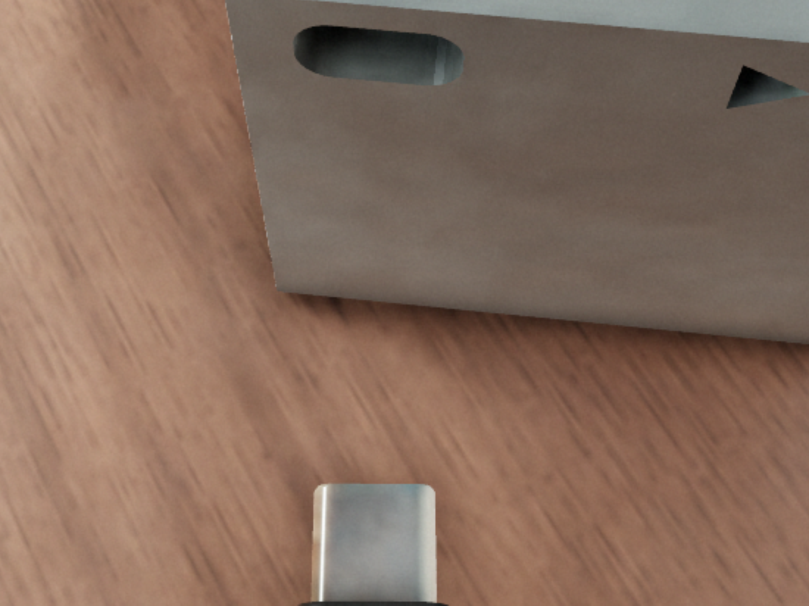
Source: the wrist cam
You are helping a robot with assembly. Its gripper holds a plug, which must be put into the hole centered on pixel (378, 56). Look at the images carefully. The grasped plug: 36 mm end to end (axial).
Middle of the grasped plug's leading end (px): (374, 487)
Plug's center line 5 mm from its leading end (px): (374, 562)
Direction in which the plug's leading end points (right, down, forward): [0.01, -0.85, 0.53]
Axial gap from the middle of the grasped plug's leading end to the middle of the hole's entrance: 26 mm
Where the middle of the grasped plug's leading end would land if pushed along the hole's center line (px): (410, 152)
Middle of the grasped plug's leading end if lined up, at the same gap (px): (332, 421)
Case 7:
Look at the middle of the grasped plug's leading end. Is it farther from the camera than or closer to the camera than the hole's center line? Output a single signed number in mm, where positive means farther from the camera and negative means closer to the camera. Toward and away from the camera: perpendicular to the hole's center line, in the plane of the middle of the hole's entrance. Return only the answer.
+14
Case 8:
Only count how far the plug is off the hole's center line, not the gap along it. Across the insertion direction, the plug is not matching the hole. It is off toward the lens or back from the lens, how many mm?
Back from the lens, 14 mm.
